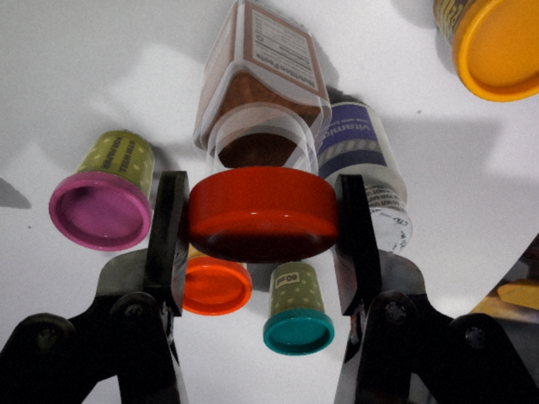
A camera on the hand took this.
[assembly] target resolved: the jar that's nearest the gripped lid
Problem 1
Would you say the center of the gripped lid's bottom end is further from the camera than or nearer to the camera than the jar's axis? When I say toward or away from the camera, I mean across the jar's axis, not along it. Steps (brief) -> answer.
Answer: Leading end at x=262, y=200, jar at x=261, y=175
Gap along the axis ≈ 16.3 mm
Pushed straight on, it lands at x=261, y=168
Its miss has a component of 7.0 px nearer to the camera
Scale that way ≈ 2.37 px/mm
Offset = 7.0 / 2.37 = 3.0 mm
Answer: Nearer
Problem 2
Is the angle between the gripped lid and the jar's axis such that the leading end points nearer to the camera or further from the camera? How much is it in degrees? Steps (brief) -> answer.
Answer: If it were straight, the gripped lid would be seen about 41° from end-on
It's seen about 66° from end-on
Its rear end leans 66 - 41 = 25° further from the camera, so its leading end points nearer to the camera
Answer: 25° nearer
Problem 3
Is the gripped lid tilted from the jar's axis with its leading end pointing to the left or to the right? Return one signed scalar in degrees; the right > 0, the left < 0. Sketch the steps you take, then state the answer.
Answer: Leading end at x=262, y=200
10 mm back along its center line: x=262, y=231
If it were straight, that would be at x=263, y=223
The difference has a component of 0.7 px to the left
At about 3.43 px/mm, that's 0.7 / 3.43 = 0.2 mm
Its rear end leans asin(0.2 / 10) = 1° that way, so its leading end points to the right
Answer: 1
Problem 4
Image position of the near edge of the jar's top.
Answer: x=260, y=125
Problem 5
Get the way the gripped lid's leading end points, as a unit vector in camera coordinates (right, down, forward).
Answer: [-0.01, -0.91, 0.41]
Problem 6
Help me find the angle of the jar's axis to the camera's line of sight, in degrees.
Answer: 38
